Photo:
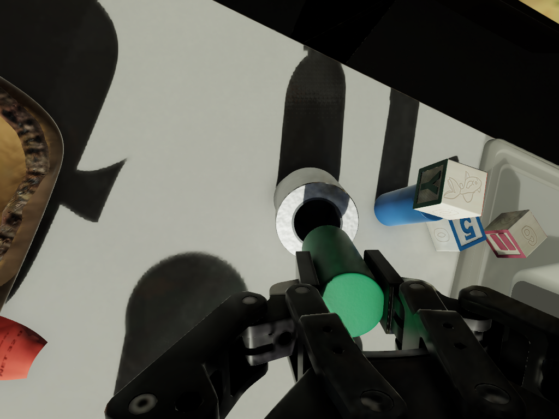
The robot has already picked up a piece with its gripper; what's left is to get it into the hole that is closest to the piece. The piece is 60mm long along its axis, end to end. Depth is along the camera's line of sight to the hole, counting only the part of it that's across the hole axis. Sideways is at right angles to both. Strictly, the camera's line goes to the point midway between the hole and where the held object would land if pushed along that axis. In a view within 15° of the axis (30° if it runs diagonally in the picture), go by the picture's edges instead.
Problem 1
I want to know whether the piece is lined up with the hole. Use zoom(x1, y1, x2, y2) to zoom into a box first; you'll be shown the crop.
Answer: zoom(220, 150, 420, 350)
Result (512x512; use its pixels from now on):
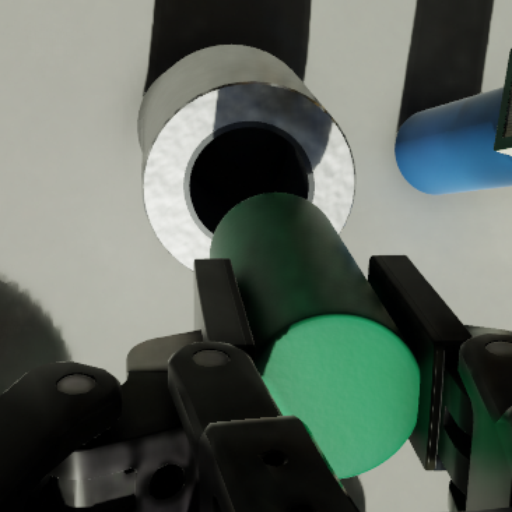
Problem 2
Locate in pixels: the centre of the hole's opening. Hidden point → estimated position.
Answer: [249, 187]
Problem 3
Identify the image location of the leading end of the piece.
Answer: [273, 254]
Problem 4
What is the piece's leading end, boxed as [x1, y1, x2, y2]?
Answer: [209, 191, 338, 316]
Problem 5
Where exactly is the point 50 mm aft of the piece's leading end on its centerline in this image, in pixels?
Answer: [318, 362]
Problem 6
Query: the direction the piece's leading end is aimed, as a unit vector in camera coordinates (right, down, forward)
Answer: [-0.02, -0.25, 0.97]
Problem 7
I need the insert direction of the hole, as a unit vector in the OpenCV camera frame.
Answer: [-0.01, -0.27, 0.96]
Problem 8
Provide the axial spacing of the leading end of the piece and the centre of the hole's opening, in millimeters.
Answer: 27 mm
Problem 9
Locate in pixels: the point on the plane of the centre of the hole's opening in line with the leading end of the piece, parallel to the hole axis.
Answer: [259, 213]
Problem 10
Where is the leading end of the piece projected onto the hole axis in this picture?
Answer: [262, 225]
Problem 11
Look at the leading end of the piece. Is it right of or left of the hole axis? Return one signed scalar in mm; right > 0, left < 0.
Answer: 0
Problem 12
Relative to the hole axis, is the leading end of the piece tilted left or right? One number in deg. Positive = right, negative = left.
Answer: -1
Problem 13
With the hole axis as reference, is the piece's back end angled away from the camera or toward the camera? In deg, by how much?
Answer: Toward, 1°
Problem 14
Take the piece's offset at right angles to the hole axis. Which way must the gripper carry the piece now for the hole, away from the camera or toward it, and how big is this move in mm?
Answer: Toward the camera, 7 mm.
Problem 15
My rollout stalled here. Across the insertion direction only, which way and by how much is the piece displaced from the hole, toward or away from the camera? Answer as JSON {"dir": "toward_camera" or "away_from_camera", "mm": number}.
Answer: {"dir": "away_from_camera", "mm": 7}
